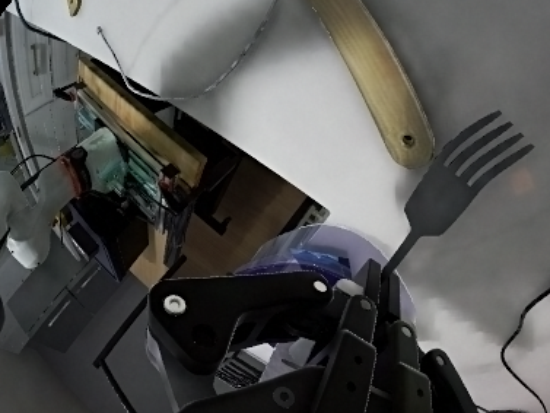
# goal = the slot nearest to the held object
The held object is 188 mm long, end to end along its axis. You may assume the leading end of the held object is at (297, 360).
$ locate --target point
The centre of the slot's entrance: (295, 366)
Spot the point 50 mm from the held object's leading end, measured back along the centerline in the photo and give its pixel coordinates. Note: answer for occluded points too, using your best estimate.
(333, 325)
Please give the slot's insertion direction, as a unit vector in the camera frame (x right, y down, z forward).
[-0.24, 0.63, 0.74]
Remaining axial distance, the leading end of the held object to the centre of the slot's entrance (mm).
Hard to tell from this far: probably 0 to 11 mm. A closer look would settle it.
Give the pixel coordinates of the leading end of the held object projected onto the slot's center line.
(296, 365)
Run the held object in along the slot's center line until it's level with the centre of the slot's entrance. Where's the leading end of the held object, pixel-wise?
(296, 361)
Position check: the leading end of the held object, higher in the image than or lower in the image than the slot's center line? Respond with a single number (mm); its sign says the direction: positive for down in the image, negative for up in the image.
-4.3
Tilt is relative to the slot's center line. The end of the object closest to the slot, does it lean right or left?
It leans left.
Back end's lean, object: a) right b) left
a
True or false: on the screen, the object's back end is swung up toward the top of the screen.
True
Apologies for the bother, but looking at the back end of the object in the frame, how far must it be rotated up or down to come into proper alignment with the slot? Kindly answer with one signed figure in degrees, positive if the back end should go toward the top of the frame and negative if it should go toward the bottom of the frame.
-13°
